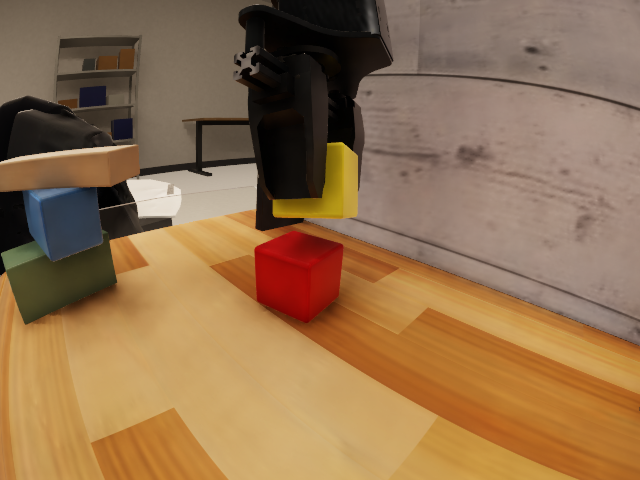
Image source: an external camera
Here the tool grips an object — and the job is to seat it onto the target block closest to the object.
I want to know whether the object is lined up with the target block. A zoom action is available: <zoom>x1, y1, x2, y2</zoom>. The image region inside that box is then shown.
<zoom>200, 110, 430, 340</zoom>
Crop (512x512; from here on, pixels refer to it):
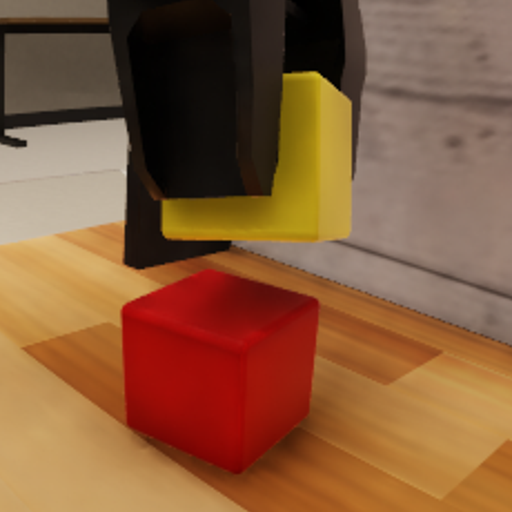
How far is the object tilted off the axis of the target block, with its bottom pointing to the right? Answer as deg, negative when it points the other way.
3
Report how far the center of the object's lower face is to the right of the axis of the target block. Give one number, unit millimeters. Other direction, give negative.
7.0
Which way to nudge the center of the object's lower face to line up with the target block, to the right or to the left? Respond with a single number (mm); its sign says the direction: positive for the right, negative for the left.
-7.0
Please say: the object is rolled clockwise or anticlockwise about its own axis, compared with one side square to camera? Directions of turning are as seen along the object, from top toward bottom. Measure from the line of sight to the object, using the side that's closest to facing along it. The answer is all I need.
clockwise
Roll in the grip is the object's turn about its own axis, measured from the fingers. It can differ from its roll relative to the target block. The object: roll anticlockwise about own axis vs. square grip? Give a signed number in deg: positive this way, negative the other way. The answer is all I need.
6
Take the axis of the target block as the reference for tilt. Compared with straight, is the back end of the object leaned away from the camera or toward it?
Away from the camera
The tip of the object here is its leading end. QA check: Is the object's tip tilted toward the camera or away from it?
The tip is tilted 15° toward the camera.
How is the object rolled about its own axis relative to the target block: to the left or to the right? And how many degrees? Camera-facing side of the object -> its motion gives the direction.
right, 13°
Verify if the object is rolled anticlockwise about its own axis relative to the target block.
yes
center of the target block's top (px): (223, 299)
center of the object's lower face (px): (262, 238)
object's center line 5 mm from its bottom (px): (262, 212)
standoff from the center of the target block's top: 12.6 mm
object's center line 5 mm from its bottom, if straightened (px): (263, 213)
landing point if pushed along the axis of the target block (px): (258, 298)
